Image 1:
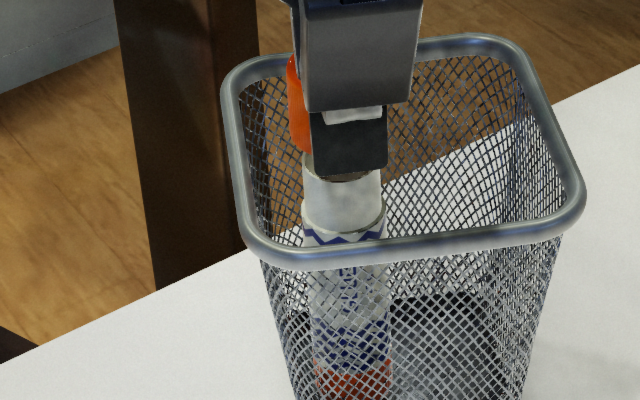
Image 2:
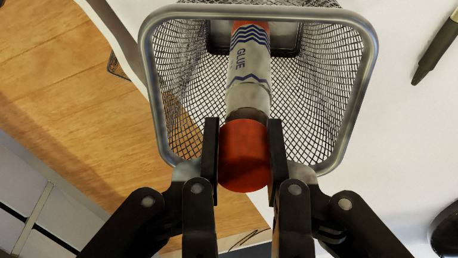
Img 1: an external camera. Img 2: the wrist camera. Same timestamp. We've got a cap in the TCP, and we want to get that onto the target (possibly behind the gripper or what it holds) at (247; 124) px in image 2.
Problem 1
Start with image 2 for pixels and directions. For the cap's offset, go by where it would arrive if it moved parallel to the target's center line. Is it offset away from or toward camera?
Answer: Away
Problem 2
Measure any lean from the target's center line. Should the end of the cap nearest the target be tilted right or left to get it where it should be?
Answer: right
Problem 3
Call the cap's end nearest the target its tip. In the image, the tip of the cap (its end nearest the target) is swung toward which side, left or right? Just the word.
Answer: left
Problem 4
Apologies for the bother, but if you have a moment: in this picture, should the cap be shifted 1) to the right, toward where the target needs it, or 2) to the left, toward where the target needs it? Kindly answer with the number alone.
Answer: 1
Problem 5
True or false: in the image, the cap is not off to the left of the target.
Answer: False
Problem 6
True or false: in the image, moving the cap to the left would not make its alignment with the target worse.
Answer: False
